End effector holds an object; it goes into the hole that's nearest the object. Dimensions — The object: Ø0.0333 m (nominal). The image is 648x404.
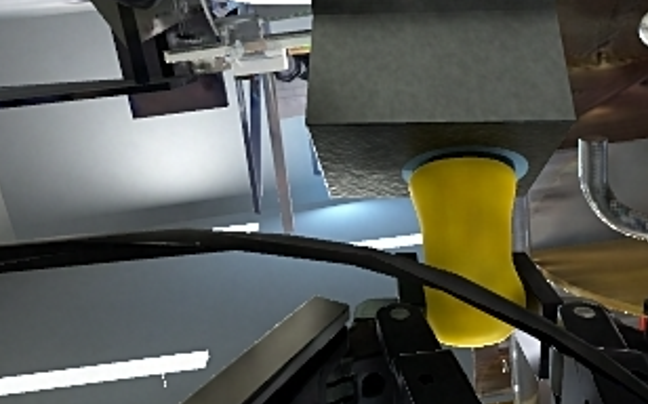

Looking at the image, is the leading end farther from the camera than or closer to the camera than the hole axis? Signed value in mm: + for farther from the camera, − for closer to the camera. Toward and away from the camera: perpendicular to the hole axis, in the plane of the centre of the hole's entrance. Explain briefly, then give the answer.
Leading end at (460, 173), hole at (463, 172)
Gap along the axis ≈ 3.2 mm
Pushed straight in, it lands at (459, 164)
Its miss has a component of 8.5 px closer to the camera
Scale that way ≈ 1.2 px/mm
Offset = 8.5 / 1.2 = 7.1 mm
Answer: -7.1

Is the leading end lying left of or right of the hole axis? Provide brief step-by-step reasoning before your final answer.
Leading end at (460, 173), hole at (463, 172)
Gap along the axis ≈ 3.2 mm
Pushed straight in, it lands at (459, 164)
Its miss has a component of 3.2 px left
Scale that way ≈ 3.1 px/mm
Offset = 3.2 / 3.1 = 1.0 mm
Answer: left

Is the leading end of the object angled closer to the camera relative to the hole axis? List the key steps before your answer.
If it were straight, the object would be seen about 67° from end-on
It's seen about 72° from end-on
Its back end leans 72 - 67 = 5° farther from the camera, so its leading end points closer to the camera
Answer: yes

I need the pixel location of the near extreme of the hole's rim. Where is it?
(462, 150)

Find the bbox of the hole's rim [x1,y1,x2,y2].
[413, 151, 516, 190]

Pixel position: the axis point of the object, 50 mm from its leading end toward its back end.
(472, 339)

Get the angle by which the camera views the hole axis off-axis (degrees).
67 degrees

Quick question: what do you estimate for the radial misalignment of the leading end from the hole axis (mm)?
7.2 mm
